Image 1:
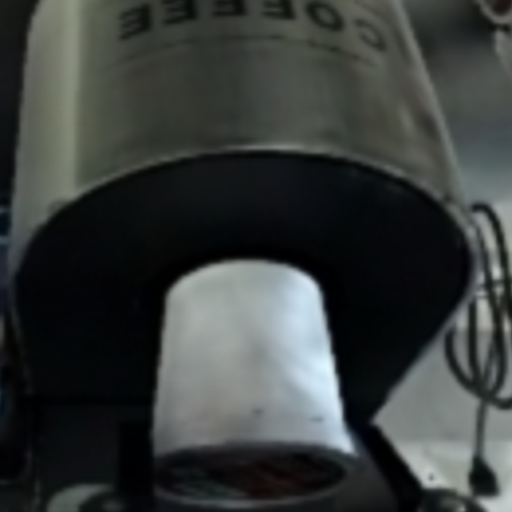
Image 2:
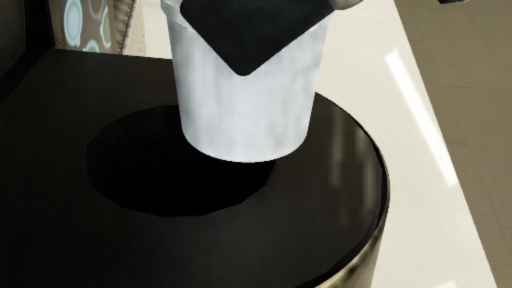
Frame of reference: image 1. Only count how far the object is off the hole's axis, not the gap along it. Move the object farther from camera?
Yes
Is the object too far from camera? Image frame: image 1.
No
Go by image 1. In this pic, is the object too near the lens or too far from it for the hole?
Too near
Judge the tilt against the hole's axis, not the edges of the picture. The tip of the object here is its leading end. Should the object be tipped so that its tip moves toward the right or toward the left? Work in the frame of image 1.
Its tip should move toward the left.
